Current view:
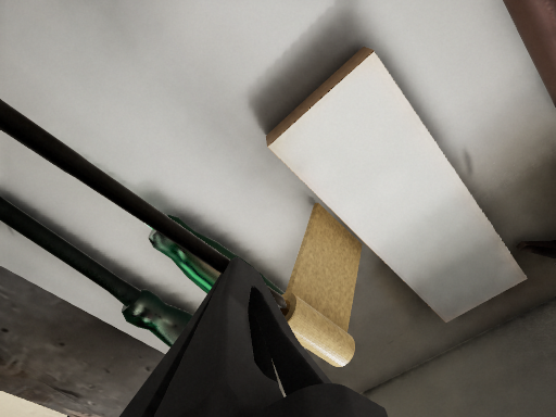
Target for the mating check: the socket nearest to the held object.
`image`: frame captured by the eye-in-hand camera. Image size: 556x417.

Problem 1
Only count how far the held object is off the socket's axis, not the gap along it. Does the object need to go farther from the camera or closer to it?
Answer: Farther from the camera, by 2.4 mm.
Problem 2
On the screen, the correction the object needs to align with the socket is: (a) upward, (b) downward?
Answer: (b) downward
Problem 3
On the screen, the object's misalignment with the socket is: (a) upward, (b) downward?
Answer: (a) upward
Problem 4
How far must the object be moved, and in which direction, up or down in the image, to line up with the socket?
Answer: 1.8 mm down
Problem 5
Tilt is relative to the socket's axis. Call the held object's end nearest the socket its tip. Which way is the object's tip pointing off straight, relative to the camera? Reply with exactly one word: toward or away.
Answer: away
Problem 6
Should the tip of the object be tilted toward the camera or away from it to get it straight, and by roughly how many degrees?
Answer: Toward the camera, 6°
